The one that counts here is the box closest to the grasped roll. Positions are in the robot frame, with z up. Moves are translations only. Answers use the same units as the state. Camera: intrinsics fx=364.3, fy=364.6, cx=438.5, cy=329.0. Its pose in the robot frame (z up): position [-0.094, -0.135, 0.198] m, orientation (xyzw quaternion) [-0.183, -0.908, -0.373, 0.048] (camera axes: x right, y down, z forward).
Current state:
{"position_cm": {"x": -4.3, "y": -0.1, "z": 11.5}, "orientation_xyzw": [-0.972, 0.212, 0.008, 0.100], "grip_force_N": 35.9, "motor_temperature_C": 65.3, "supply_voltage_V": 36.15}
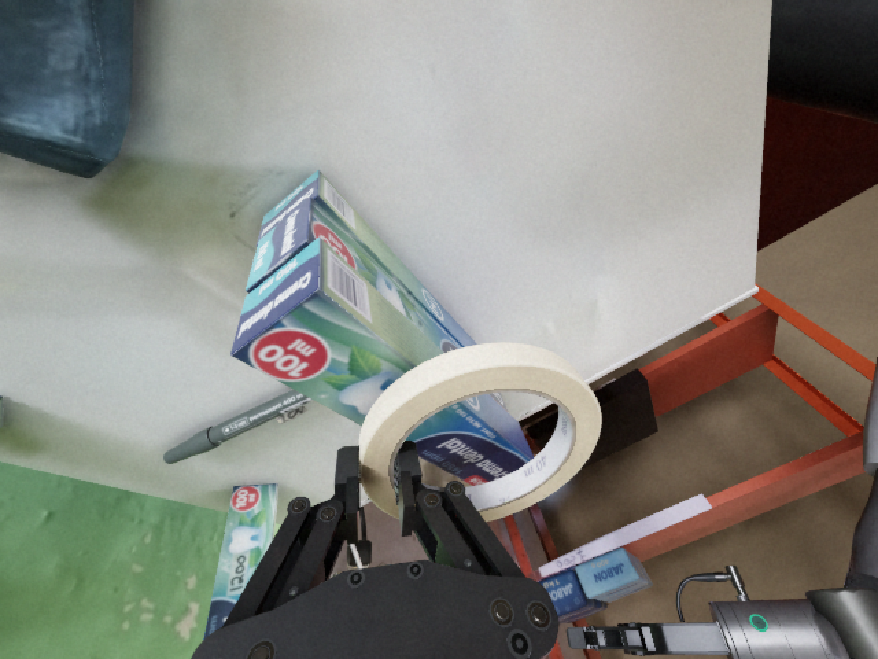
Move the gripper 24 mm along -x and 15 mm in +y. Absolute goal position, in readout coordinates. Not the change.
{"x": -6.7, "y": 1.4, "z": 11.5}
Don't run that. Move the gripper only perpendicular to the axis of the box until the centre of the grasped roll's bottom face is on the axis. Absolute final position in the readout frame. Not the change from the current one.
{"x": -2.4, "y": -0.3, "z": 11.5}
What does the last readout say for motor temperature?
65.3 C
